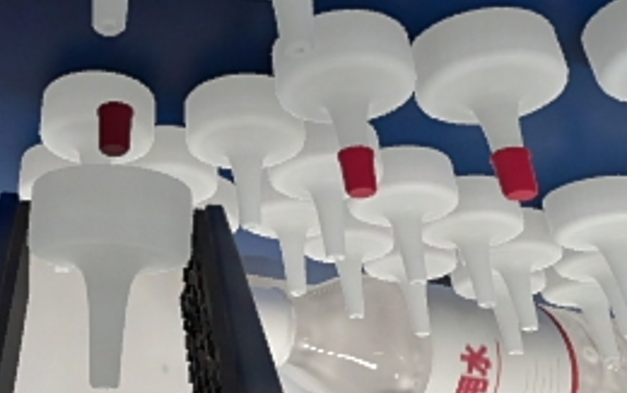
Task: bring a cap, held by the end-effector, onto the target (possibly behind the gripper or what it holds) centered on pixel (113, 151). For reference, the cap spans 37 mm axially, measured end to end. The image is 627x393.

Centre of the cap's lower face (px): (111, 192)
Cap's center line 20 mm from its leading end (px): (107, 291)
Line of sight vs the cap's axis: 72°
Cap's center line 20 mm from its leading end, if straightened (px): (107, 288)
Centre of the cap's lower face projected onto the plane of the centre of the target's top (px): (113, 150)
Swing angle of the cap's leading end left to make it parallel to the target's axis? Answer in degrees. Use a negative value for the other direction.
0
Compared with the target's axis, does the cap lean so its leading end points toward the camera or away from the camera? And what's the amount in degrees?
6° toward
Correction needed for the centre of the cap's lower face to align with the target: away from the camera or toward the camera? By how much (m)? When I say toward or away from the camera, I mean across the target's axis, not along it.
0.000 m
